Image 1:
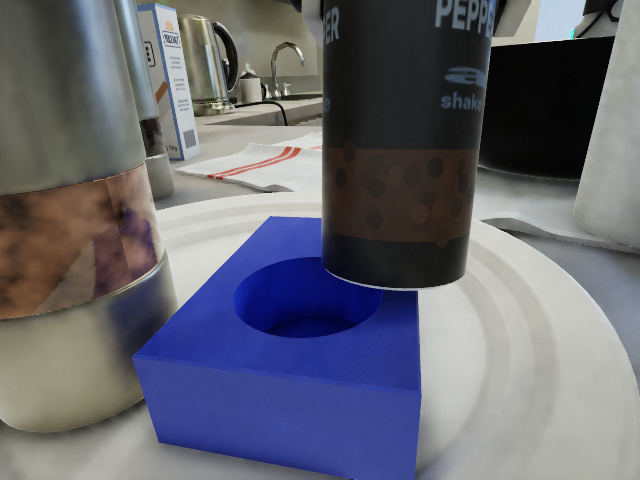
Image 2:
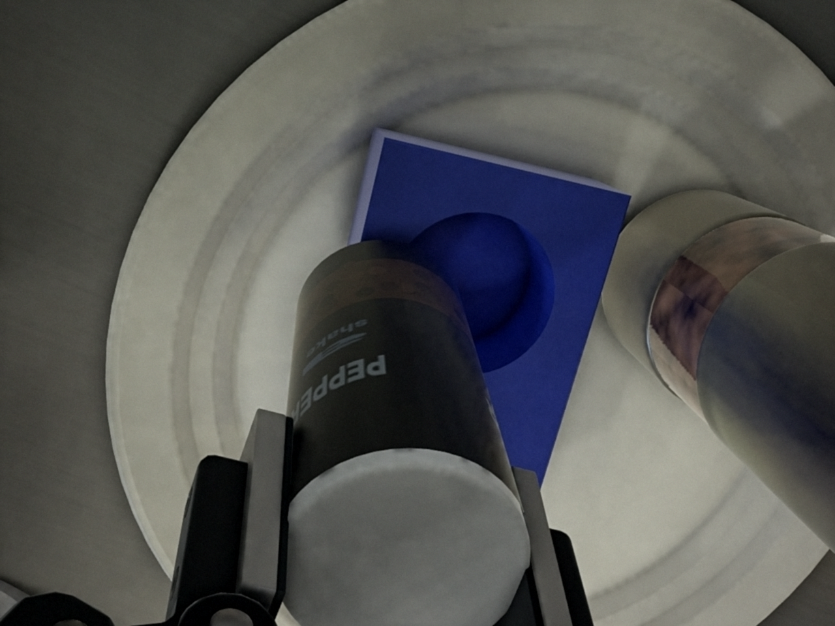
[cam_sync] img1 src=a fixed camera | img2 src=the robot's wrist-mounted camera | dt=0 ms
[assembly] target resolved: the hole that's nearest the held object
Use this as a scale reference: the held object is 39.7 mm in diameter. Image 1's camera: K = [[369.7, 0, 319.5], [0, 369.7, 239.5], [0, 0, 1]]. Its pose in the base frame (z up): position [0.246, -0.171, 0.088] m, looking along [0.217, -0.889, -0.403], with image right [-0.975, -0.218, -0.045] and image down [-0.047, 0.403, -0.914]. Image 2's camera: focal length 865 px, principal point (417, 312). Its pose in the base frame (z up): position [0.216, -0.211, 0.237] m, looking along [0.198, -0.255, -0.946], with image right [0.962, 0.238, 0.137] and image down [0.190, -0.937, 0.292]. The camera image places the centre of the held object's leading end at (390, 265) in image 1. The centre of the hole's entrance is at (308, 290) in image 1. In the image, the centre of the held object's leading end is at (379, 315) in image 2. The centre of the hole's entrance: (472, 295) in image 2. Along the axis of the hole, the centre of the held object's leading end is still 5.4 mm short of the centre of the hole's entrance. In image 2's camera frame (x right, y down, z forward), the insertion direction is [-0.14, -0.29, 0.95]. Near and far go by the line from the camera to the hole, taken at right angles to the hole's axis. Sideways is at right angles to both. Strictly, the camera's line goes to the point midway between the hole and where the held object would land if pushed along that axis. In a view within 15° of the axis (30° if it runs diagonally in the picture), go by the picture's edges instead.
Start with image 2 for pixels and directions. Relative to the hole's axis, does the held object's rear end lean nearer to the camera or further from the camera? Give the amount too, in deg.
7° further
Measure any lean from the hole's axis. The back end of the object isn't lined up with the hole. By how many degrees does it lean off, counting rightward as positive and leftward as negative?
-7°
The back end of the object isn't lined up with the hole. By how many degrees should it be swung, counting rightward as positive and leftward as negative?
+7°
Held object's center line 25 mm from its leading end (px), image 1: (396, 176)
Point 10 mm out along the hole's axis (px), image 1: (306, 258)
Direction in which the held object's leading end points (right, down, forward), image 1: [-0.01, 0.97, 0.26]
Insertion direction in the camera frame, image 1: [0.05, 0.91, 0.40]
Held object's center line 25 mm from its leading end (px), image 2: (384, 366)
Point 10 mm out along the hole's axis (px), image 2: (481, 307)
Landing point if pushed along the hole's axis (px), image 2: (377, 308)
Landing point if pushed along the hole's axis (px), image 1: (390, 281)
